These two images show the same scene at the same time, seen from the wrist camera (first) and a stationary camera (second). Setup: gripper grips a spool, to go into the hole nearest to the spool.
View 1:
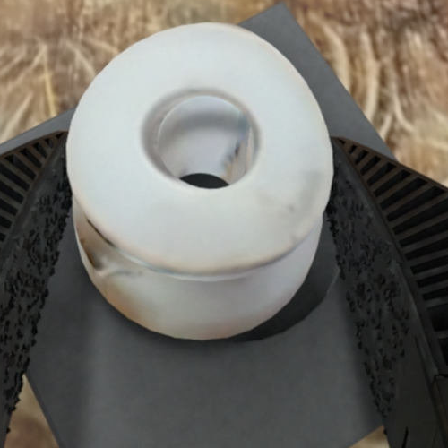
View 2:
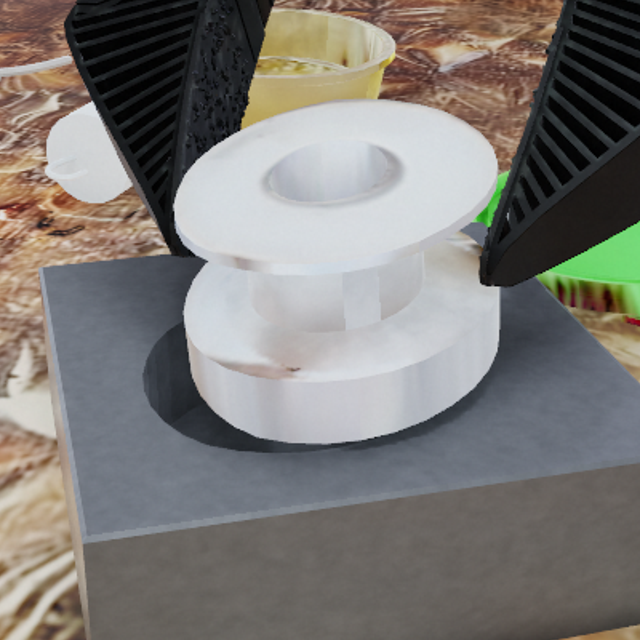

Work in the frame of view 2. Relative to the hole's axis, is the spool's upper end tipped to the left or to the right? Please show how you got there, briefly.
Leading end at [336, 337]
30 mm back along its center line: [325, 178]
If it were straight, that would be at [337, 166]
The difference has a component of 12.4 px to the left
At about 6.49 px/mm, that's 12.4 / 6.49 = 1.9 mm
Its upper end leans asin(1.9 / 30) = 4° that way, so its leading end points to the right
Answer: left
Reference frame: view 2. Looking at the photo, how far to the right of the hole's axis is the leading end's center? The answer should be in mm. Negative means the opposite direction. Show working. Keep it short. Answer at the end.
Leading end at [336, 337], hole at [291, 365]
Gap along the axis ≈ 5.4 mm
Pushed straight in, it lands at [336, 366]
Its miss has a component of 45.0 px to the right
Scale that way ≈ 6.0 px/mm
Offset = 45.0 / 6.0 = 7.5 mm
Answer: 7.5
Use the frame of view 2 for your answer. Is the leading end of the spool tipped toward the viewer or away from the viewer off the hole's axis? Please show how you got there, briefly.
If it were straight, the spool would be seen about 63° from end-on
It's seen about 54° from end-on
Its upper end leans 63 - 54 = 9° toward the viewer, so its leading end points away from the viewer
Answer: away
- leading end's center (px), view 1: [201, 212]
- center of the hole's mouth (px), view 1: [234, 211]
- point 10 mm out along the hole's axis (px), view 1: [236, 197]
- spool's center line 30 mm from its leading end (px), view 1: [207, 138]
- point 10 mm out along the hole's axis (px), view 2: [290, 311]
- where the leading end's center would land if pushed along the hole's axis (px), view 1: [201, 219]
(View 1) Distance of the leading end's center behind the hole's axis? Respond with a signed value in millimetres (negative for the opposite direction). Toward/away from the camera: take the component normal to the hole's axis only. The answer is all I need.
-2.5
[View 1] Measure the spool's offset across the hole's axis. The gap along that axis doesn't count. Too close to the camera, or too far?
Too close.
